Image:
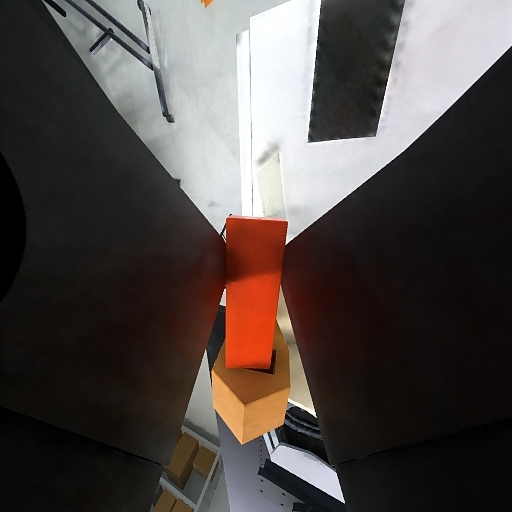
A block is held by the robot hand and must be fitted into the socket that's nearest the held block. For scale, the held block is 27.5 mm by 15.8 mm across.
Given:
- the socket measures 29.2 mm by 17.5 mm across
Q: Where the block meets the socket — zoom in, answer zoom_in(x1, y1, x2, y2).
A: zoom_in(150, 180, 360, 390)
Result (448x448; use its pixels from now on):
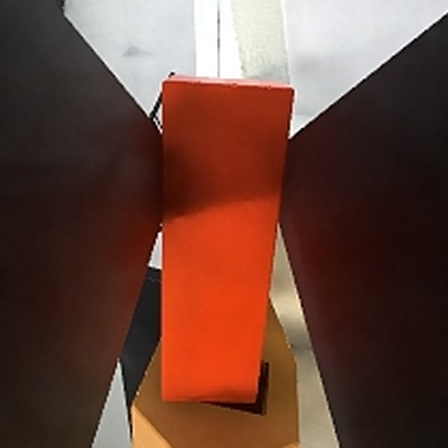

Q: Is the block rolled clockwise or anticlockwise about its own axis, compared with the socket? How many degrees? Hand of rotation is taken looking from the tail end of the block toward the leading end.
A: anticlockwise, 11 degrees

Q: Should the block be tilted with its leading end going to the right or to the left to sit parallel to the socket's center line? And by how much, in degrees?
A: 0 degrees

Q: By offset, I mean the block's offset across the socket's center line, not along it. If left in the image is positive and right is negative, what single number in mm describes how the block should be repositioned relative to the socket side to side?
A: -3.7 mm

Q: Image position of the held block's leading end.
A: [209, 377]

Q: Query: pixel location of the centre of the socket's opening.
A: [221, 377]

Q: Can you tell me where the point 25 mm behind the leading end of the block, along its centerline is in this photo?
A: [213, 313]

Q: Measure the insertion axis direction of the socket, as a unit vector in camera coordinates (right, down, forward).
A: [-0.06, 0.94, 0.33]

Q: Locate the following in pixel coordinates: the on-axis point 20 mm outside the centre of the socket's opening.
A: [225, 328]

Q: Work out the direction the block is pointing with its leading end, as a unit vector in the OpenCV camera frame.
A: [-0.06, 0.95, 0.32]

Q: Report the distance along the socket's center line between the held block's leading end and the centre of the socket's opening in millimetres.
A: 0.6 mm

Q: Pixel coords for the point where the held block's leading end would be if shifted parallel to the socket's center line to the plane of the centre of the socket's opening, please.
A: [209, 378]

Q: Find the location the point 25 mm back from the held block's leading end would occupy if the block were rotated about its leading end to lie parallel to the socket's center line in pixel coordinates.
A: [213, 313]

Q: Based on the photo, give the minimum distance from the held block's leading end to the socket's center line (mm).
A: 3.7 mm
